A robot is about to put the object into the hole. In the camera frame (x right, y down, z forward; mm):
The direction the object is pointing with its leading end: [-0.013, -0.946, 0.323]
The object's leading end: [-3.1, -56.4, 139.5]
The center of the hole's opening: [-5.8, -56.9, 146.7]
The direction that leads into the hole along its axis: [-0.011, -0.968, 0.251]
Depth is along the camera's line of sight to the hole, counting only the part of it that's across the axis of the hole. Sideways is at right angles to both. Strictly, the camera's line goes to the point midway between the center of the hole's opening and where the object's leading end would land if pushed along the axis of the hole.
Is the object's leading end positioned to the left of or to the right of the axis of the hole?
right
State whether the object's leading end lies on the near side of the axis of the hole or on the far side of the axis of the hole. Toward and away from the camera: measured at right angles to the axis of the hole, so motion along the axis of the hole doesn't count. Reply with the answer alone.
near side
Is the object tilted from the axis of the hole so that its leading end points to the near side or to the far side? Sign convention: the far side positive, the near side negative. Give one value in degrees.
+4
